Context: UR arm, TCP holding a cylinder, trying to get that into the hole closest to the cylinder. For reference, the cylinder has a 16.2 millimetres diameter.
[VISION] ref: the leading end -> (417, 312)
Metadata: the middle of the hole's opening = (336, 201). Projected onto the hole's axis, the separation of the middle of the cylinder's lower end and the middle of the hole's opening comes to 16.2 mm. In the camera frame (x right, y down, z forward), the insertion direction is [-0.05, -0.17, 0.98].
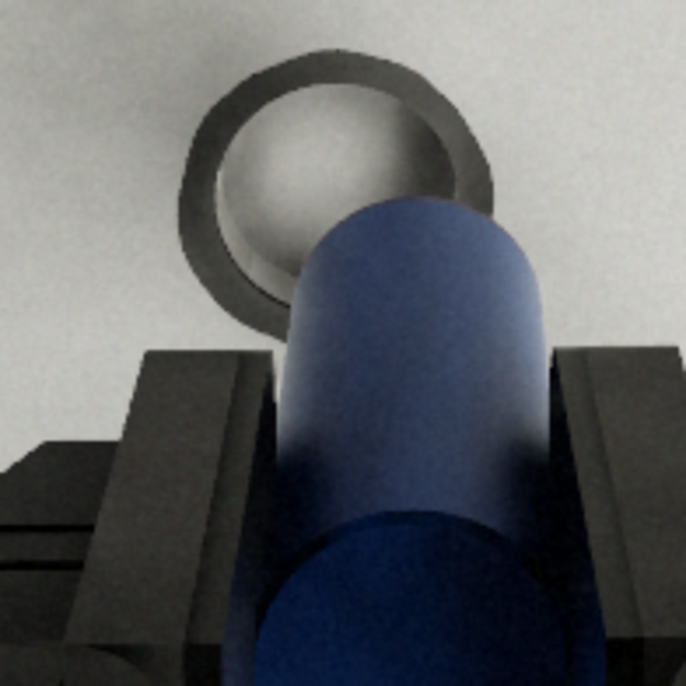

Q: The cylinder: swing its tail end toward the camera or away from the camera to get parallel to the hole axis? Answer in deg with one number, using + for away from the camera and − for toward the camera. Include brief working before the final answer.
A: If it were straight, the cylinder would be seen about 19° from end-on
It's seen about 21° from end-on
Its tail end leans 21 - 19 = 2° away from the camera, so its leading end points toward the camera
=> -2
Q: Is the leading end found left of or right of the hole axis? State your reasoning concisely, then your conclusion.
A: Leading end at (417, 312), hole at (336, 201)
Gap along the axis ≈ 16.2 mm
Pushed straight in, it lands at (417, 237)
Its miss has a component of 81.9 px right
Scale that way ≈ 14.2 px/mm
Offset = 81.9 / 14.2 = 5.8 mm
=> Right
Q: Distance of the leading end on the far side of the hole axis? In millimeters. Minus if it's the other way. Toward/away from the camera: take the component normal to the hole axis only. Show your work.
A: Leading end at (417, 312), hole at (336, 201)
Gap along the axis ≈ 16.2 mm
Pushed straight in, it lands at (417, 237)
Its miss has a component of 33.0 px away from the camera
Scale that way ≈ 13.67 px/mm
Offset = 33.0 / 13.67 = 2.4 mm
=> 2.4
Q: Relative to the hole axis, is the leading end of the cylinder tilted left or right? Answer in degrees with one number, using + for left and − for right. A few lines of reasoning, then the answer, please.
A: Leading end at (417, 312)
30 mm back along its center line: (413, 506)
If it were straight, that would be at (417, 490)
The difference has a component of 3.4 px left
At about 18.18 px/mm, that's 3.4 / 18.18 = 0.2 mm
Its tail end leans asin(0.2 / 30) = 0° that way
=> 0
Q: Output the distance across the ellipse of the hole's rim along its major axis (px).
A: 245 px
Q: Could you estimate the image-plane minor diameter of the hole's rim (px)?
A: 232 px
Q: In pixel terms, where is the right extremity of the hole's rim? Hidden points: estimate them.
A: (459, 206)
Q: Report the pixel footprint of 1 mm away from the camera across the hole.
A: 13.7
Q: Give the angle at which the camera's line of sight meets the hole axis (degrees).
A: 17°
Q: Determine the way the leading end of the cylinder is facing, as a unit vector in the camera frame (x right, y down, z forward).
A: [-0.04, -0.20, 0.98]
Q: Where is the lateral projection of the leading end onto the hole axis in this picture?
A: (330, 274)
